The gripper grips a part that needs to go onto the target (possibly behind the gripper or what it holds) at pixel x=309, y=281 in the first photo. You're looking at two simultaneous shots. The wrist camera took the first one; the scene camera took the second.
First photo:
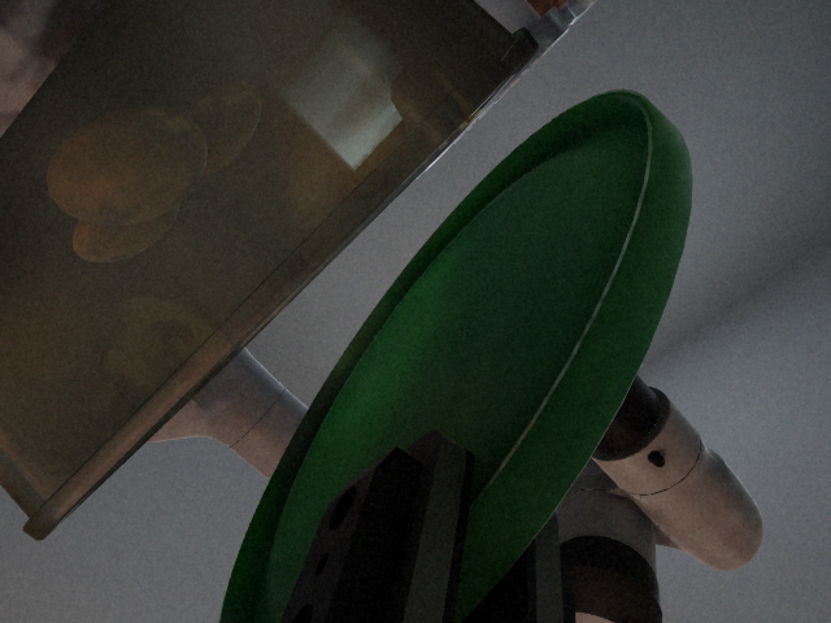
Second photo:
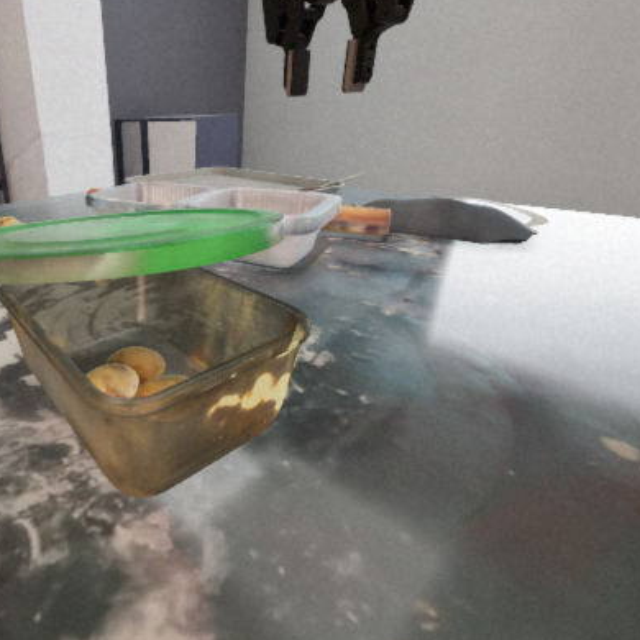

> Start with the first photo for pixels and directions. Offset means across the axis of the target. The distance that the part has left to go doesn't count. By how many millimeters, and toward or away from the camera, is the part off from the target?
11.8 mm toward the camera.
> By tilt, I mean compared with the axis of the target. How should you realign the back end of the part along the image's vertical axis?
Tilt it down
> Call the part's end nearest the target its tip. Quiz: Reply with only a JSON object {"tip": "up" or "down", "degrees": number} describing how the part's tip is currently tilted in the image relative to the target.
{"tip": "down", "degrees": 9}
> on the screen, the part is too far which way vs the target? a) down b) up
b
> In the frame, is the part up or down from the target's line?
It's up from the line in the frame.
